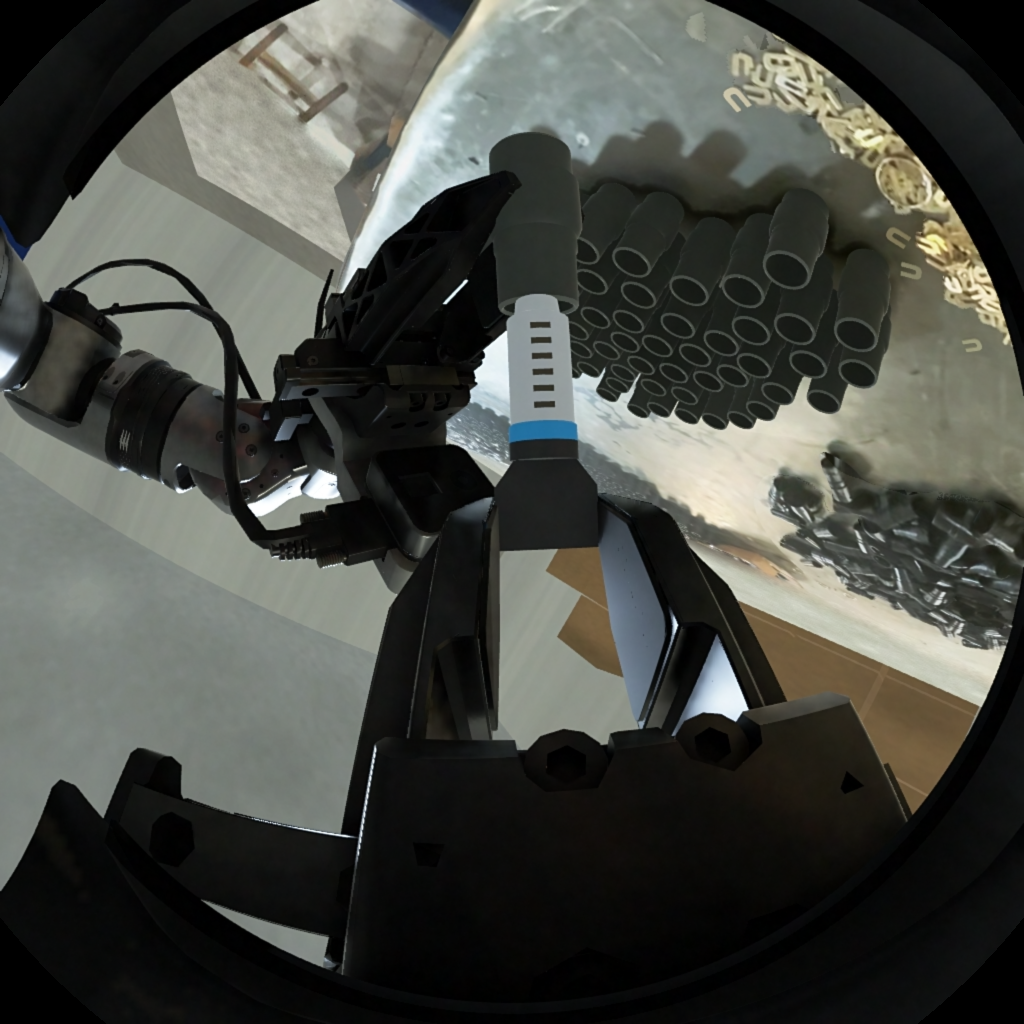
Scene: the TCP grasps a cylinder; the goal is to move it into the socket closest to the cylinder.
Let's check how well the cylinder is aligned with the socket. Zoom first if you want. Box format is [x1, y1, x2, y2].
[380, 250, 660, 530]
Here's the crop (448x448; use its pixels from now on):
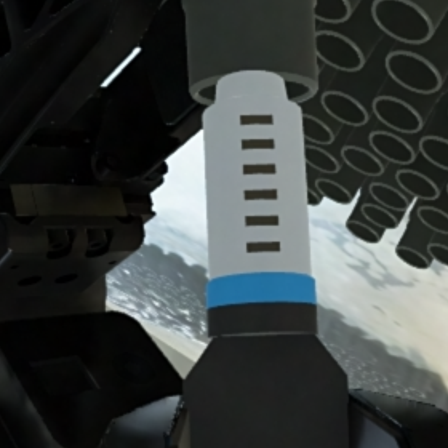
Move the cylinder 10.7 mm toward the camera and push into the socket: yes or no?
No. That move goes the wrong way. Swing the cylinder's tail end 7.0° away from the camera, pivoting on its leading end. Shift the cylinder 10.7 mm away from the camera. Then push it straight in.
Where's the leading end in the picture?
(250, 83)
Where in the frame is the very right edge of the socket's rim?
(310, 92)
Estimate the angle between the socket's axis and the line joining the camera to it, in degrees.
74.4
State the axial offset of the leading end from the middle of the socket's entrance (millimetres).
1.3
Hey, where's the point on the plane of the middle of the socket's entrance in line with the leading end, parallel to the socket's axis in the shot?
(250, 75)
